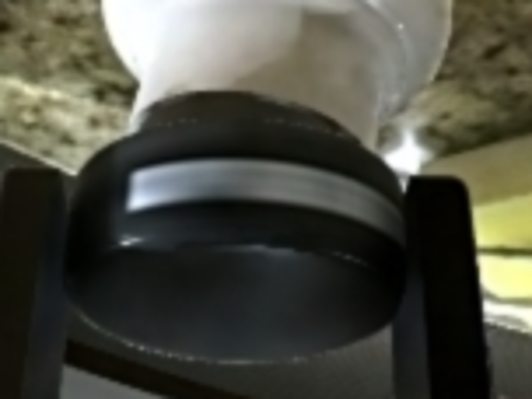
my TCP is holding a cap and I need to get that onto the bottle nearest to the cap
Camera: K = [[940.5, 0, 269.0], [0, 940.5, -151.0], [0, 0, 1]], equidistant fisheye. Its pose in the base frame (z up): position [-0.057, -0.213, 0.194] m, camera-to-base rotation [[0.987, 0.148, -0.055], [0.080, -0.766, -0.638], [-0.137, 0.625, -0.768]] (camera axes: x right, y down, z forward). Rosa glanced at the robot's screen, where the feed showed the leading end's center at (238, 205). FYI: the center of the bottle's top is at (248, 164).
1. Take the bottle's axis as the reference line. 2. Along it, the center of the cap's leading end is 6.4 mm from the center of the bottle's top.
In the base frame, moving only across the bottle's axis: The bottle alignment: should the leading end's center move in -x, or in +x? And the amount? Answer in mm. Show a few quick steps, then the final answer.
Move right ≈ 0.3 mm, along [1.00, -0.03, 0.00]
Move away from the camera ≈ 0.3 mm, along [-0.03, -1.00, 0.00]
x: 0.3 × 1.0 + 0.3 × -0.03 = 0.3 mm
Answer: +x, 0.3 mm
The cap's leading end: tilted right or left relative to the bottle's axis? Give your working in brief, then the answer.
Leading end at (238, 205)
10 mm back along its center line: (237, 278)
If it were straight, that would be at (225, 277)
The difference has a component of 12.0 px right
At about 8.63 px/mm, that's 12.0 / 8.63 = 1.4 mm
Its rear end leans asin(1.4 / 10) = 8° that way, so its leading end points left
Answer: left
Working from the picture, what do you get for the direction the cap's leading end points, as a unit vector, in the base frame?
[-0.14, -0.01, -0.99]
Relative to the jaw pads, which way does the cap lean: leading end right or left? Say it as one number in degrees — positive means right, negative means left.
0
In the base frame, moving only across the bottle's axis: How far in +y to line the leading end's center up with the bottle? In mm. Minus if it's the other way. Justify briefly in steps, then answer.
Move right ≈ 0.3 mm, along [1.00, -0.03, 0.00]
Move away from the camera ≈ 0.3 mm, along [-0.03, -1.00, 0.00]
y: 0.3 × -0.03 + 0.3 × -1.0 = -0.3 mm
Answer: -0.3
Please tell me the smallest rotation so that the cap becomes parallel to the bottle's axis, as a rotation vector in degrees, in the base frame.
[0, -8, 0]
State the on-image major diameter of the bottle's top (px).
250 px
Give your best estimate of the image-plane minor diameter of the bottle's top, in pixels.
129 px
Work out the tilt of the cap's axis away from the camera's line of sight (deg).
61°
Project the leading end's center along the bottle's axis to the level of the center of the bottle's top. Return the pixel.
(246, 162)
